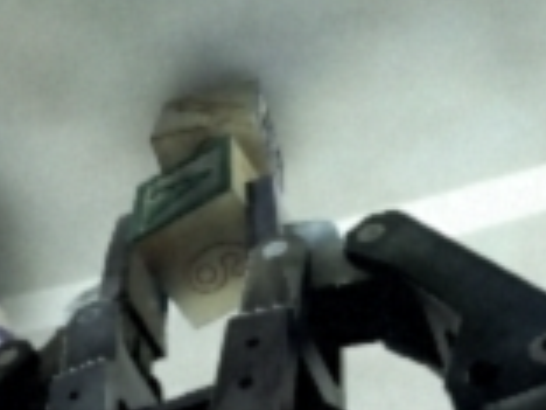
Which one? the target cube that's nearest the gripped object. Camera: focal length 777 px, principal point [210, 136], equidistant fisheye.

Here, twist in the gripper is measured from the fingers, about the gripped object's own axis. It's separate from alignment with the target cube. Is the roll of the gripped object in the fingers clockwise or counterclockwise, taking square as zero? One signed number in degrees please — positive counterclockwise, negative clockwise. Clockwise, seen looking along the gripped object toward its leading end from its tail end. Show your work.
Across its leading end, its midline runs from [167, 226] to [259, 177]
Square in the fingers, that would run from [163, 220] to [263, 183]
So it's rolled about 8° counterclockwise
So: 8
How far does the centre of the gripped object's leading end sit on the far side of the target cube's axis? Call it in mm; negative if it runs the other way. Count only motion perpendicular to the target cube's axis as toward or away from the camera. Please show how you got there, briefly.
Leading end at [212, 202], target cube at [217, 175]
Gap along the axis ≈ 5.4 mm
Pushed straight on, it lands at [214, 193]
Its miss has a component of 18.8 px to the far side
Scale that way ≈ 3.23 px/mm
Offset = 18.8 / 3.23 = 5.8 mm
So: 5.8
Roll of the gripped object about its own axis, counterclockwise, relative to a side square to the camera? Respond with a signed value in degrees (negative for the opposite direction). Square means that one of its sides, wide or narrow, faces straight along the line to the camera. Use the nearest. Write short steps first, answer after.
Across its leading end, its midline runs from [167, 226] to [259, 177]
Square to the camera, that would run from [158, 200] to [266, 205]
So it's rolled about 34° counterclockwise
So: 34
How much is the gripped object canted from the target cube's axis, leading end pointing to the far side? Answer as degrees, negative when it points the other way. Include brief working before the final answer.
If it were straight, the gripped object would be seen about 29° from end-on
It's seen about 29° from end-on
Its tail end leans 29 - 29 = 0°
So: 0
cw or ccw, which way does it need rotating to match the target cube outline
cw
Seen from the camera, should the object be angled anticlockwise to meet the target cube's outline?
No
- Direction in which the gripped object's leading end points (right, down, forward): [0.02, -0.41, 0.91]
